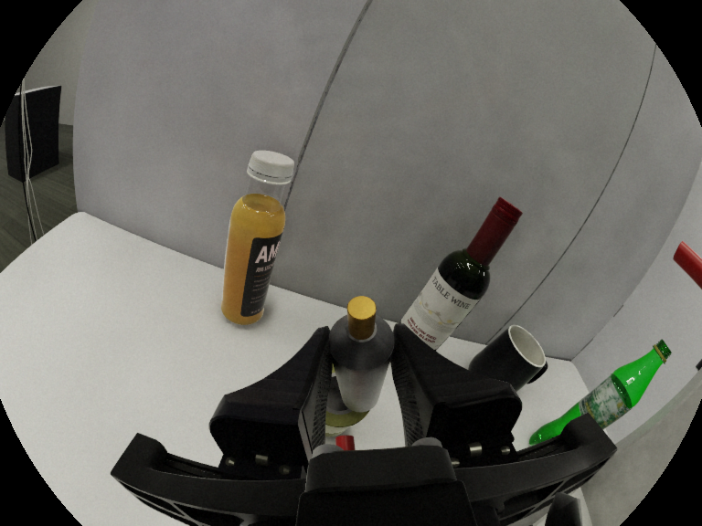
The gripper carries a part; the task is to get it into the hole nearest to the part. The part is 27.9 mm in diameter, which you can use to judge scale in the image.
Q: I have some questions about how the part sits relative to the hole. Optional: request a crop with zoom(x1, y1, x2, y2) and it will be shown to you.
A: zoom(290, 300, 450, 460)
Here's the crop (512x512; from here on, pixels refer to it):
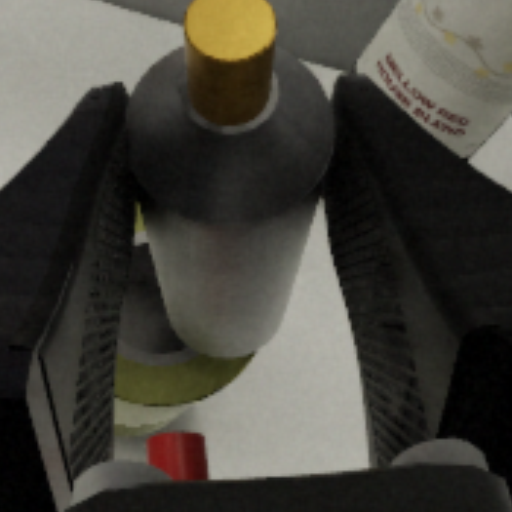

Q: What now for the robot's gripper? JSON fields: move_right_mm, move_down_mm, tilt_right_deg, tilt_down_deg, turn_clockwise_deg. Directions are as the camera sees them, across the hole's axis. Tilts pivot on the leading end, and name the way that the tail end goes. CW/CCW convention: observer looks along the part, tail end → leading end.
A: {"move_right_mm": -15.4, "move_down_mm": -2.1, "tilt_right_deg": 12, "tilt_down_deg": 0, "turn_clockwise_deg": 0}

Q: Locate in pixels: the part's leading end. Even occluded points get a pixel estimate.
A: (226, 303)

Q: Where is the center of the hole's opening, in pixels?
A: (158, 297)

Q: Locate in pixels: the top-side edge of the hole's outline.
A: (159, 242)

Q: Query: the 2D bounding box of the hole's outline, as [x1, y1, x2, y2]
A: [98, 242, 216, 354]

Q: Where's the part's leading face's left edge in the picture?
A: (166, 303)

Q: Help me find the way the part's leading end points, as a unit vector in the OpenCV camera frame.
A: [0.03, 0.68, 0.73]

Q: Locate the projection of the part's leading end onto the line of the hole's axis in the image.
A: (161, 292)

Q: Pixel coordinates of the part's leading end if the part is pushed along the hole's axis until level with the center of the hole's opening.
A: (221, 308)

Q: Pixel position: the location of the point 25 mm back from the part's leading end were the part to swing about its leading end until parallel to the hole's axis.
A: (252, 276)
